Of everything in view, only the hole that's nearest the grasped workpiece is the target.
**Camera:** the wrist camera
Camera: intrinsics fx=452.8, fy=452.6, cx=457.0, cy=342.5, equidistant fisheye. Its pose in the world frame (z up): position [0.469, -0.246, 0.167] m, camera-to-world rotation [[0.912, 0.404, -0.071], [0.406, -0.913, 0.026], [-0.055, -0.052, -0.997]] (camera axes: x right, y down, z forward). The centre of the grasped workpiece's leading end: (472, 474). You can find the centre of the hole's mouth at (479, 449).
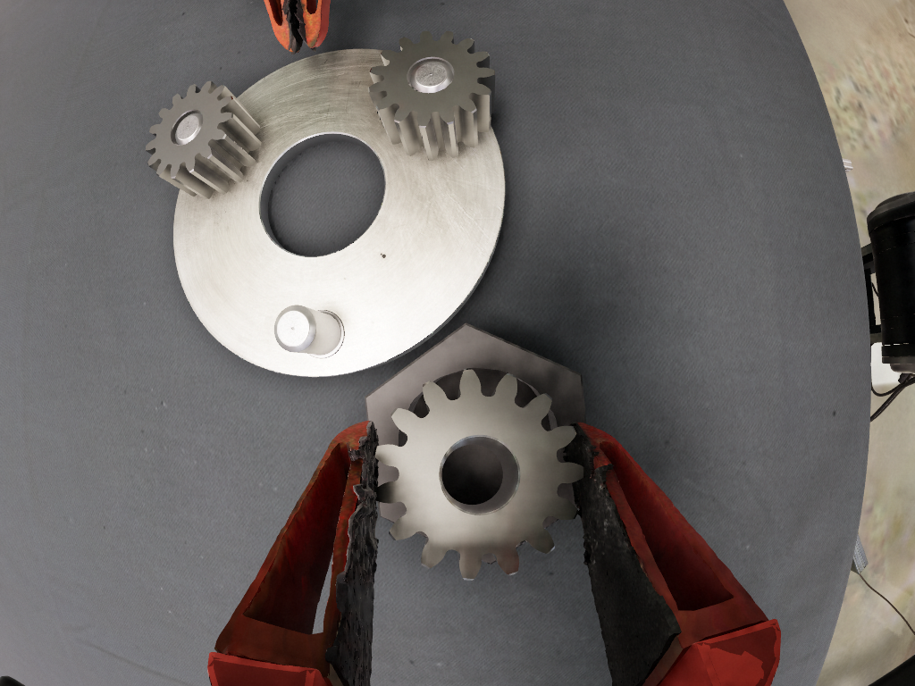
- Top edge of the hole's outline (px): (479, 367)
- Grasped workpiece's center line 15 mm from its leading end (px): (476, 474)
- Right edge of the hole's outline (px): (561, 448)
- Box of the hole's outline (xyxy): [398, 367, 561, 526]
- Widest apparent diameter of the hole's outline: 163 px
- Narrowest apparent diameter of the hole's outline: 157 px
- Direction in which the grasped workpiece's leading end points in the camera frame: [-0.03, 0.28, 0.96]
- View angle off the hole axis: 10.5°
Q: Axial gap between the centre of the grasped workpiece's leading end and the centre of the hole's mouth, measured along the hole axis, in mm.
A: Unclear from nearly end-on: roughly 0 to 12 mm. A side view would settle it.
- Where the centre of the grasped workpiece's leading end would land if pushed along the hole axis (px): (473, 466)
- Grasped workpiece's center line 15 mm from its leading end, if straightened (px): (470, 490)
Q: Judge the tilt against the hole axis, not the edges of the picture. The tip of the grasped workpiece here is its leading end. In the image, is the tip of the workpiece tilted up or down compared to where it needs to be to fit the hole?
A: down
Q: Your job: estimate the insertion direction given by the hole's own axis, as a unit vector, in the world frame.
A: [0.00, 0.00, -1.00]
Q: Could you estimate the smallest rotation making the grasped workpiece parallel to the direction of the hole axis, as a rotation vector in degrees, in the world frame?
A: [14, 1, 0]
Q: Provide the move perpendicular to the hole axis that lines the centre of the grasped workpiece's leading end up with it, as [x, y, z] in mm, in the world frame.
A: [-0.4, 4.8, 0.0]
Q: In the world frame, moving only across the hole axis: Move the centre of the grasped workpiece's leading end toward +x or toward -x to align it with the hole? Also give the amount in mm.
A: 0 mm
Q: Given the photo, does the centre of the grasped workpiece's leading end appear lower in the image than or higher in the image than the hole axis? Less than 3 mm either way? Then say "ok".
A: Lower
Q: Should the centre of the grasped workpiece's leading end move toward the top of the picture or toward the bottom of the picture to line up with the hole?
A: Up
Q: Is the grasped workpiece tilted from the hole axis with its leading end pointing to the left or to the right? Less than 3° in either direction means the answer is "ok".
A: Left
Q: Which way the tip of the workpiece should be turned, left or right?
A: It should be turned to the right.
